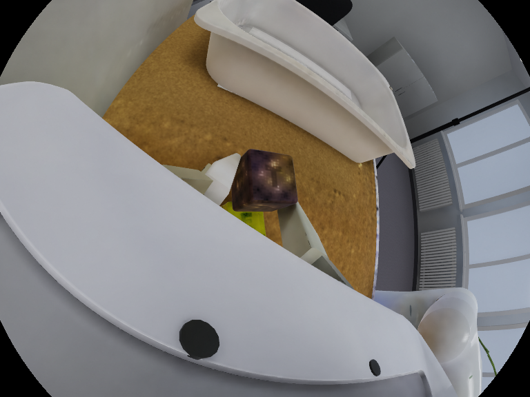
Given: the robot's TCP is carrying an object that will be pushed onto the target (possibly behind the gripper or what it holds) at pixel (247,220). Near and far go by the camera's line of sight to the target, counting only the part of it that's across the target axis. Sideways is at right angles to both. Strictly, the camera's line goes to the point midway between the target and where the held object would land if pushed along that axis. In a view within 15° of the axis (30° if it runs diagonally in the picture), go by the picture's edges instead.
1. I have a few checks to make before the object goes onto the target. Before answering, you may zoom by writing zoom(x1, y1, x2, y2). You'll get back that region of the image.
zoom(190, 120, 320, 250)
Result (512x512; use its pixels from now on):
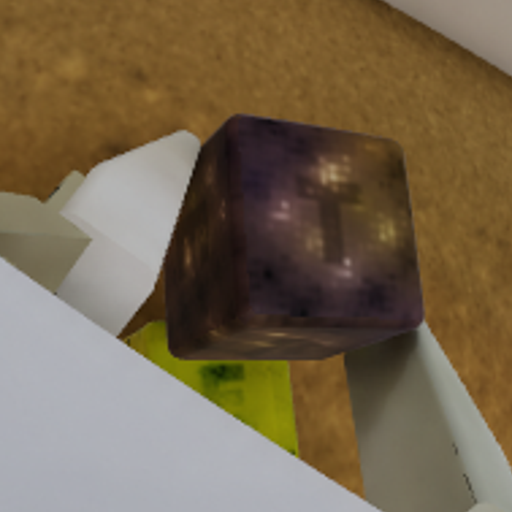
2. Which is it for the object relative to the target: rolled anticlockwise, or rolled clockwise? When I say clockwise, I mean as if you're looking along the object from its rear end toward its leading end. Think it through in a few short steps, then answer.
Across its leading end, its midline runs from (237,194) to (248,360)
Matched to the target, that would run from (234,193) to (252,360)
So it's rolled about 2° clockwise
=> Clockwise
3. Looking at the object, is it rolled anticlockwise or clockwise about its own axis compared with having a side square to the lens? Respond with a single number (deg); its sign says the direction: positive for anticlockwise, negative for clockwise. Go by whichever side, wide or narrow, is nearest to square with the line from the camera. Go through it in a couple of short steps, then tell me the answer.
Across its leading end, its midline runs from (237,194) to (248,360)
Square to the camera, that would run from (197,201) to (287,348)
So it's rolled about 31° clockwise
=> -31
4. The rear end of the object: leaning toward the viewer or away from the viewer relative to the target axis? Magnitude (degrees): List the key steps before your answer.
If it were straight, the object would be seen about 30° from end-on
It's seen about 30° from end-on
Its rear end leans 30 - 30 = 0°
=> 0 deg
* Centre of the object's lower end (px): (242,275)
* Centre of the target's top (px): (227,394)
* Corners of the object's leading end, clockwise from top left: (157,186), (310,202), (324,360), (165,360)
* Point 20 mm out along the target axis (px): (265,382)
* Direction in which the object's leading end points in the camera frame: [-0.48, 0.22, 0.85]
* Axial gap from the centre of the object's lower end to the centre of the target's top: 26.0 mm
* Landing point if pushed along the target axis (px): (196,303)
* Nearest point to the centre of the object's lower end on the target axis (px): (278,378)
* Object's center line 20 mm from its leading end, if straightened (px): (288,247)
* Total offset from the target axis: 22.5 mm
